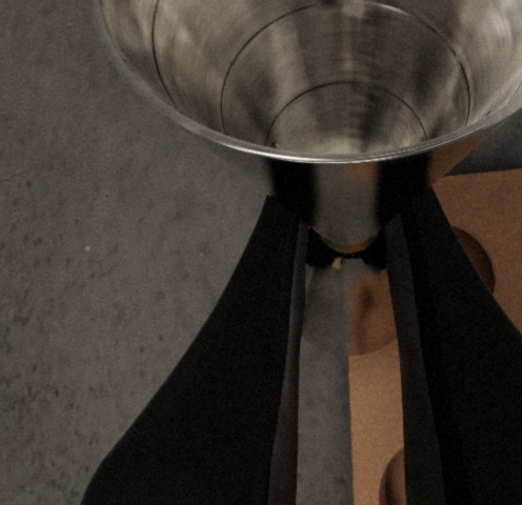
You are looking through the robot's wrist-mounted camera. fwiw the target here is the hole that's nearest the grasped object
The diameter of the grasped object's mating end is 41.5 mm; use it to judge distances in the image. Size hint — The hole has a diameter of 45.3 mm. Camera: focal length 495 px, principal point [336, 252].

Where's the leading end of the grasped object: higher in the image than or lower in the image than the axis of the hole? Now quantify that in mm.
Lower, 4.5 mm

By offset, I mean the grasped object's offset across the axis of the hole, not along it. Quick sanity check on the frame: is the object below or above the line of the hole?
Below

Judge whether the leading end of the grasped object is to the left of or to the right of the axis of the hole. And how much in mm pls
Left, 21.6 mm

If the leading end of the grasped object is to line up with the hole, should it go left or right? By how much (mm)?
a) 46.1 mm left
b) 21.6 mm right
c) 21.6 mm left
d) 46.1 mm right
b

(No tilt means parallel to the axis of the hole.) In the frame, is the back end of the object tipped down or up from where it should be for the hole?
up

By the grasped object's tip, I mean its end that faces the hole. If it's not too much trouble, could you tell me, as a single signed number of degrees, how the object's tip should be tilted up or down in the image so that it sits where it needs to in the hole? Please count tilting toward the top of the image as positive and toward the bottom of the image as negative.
+14°

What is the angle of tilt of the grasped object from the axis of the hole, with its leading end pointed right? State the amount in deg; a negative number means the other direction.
-13

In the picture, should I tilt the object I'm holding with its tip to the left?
No

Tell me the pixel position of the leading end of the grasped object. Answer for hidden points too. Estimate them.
[349, 287]

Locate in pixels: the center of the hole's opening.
[430, 278]

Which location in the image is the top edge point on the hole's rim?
[428, 216]

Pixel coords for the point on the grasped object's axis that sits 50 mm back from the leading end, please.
[348, 220]

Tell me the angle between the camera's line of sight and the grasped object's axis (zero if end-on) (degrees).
16°

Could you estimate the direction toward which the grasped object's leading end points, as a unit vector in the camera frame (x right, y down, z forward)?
[0.03, 0.35, 0.94]

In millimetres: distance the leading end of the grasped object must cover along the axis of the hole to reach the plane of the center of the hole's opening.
Can't tell exactly from nearly end-on: about 22 to 41 mm. A side view would settle it.

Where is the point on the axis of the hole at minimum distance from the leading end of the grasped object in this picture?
[420, 271]

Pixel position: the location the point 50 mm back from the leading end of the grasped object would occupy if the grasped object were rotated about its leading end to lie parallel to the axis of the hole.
[293, 277]

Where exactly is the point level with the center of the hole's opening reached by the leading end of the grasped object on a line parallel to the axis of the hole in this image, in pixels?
[371, 291]

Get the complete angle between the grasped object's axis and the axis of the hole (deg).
19°
